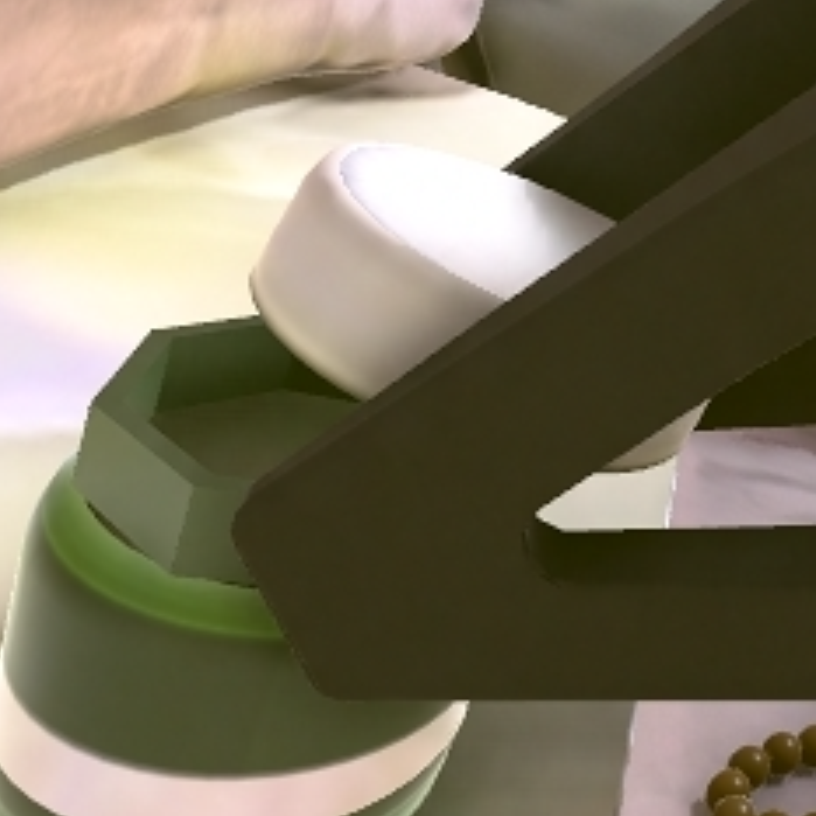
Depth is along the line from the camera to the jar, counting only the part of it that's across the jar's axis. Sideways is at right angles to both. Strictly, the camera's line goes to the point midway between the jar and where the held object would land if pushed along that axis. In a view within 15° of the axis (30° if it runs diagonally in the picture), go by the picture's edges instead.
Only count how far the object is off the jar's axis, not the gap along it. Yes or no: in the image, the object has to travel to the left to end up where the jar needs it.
Yes
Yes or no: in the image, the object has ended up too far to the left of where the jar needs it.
No
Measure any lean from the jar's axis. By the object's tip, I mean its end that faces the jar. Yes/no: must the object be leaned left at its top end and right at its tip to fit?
yes
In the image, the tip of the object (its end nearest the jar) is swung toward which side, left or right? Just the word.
left
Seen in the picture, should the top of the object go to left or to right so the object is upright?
left
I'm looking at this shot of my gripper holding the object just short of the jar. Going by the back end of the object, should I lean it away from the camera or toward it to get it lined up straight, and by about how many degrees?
Toward the camera, 2°
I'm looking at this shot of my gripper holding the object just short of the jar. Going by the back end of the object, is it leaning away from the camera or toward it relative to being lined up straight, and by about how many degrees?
Away from the camera, 2°
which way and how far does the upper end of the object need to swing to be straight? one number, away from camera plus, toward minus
-2°
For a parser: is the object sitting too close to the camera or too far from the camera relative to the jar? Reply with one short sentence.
It is too far from the camera.
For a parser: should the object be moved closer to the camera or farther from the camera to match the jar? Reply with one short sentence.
It should be moved closer to the camera.
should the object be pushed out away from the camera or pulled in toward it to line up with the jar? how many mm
pulled in toward the camera, 4 mm
